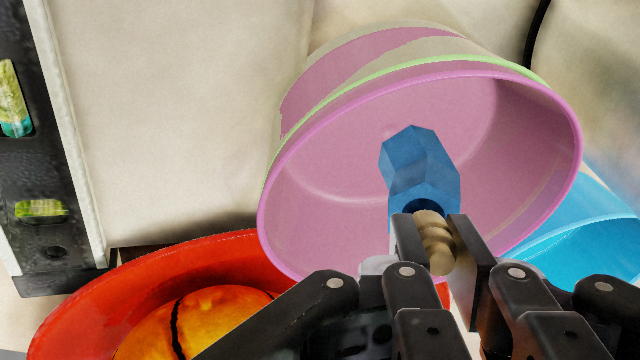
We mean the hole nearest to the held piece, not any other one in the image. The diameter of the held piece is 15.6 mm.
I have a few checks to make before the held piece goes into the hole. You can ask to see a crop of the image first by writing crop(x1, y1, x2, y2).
crop(350, 130, 520, 300)
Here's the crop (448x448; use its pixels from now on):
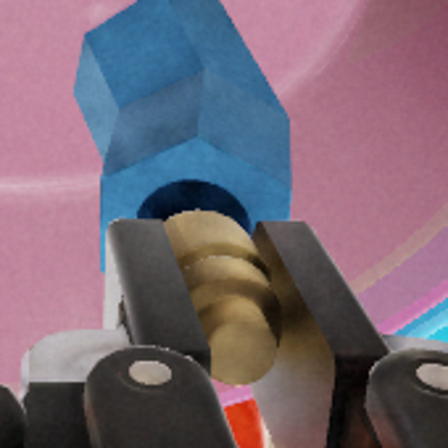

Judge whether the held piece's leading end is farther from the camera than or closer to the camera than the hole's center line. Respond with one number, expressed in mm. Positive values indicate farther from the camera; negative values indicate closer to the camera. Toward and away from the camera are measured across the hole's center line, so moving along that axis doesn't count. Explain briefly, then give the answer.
Leading end at (195, 264), hole at (192, 233)
Gap along the axis ≈ 14.3 mm
Pushed straight in, it lands at (200, 215)
Its miss has a component of 19.3 px closer to the camera
Scale that way ≈ 6.34 px/mm
Offset = 19.3 / 6.34 = 3.0 mm
=> -3.0

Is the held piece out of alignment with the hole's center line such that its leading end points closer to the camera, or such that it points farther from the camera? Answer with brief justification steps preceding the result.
Leading end at (195, 264)
20 mm back along its center line: (231, 335)
If it were straight, that would be at (186, 348)
The difference has a component of 15.1 px closer to the camera
At about 7.37 px/mm, that's 15.1 / 7.37 = 2.0 mm
Its back end leans asin(2.0 / 20) = 6° that way, so its leading end points farther from the camera
=> farther

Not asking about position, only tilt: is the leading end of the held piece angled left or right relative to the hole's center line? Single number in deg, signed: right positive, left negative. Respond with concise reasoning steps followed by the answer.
Leading end at (195, 264)
20 mm back along its center line: (231, 335)
If it were straight, that would be at (186, 348)
The difference has a component of 43.1 px right
At about 8.88 px/mm, that's 43.1 / 8.88 = 4.9 mm
Its back end leans asin(4.9 / 20) = 14° that way, so its leading end points left
=> -14

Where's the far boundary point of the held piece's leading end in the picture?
(190, 319)

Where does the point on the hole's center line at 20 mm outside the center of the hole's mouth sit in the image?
(183, 306)

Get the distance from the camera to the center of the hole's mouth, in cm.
18.8 cm
